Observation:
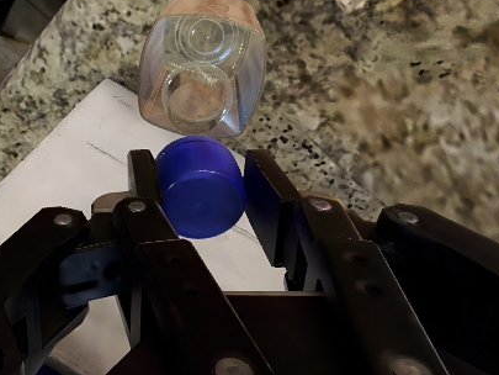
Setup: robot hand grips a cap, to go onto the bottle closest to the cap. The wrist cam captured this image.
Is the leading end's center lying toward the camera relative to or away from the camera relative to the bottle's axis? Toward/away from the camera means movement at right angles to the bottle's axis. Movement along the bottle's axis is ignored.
away

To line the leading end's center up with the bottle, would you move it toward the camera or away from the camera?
toward

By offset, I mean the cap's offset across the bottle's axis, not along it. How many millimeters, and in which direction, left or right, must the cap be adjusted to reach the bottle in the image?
2.5 mm, left

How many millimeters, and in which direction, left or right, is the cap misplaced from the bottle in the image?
2.5 mm, right

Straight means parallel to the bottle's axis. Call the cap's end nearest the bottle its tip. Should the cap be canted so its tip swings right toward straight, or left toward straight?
Right

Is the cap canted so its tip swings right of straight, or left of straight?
Left

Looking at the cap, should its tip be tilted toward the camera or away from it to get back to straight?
away

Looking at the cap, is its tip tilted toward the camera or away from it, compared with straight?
toward
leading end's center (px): [192, 169]
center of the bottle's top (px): [194, 109]
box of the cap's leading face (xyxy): [151, 134, 234, 202]
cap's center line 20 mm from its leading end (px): [201, 204]
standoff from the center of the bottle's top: 37.0 mm
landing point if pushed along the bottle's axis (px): [197, 133]
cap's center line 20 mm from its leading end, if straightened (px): [189, 195]
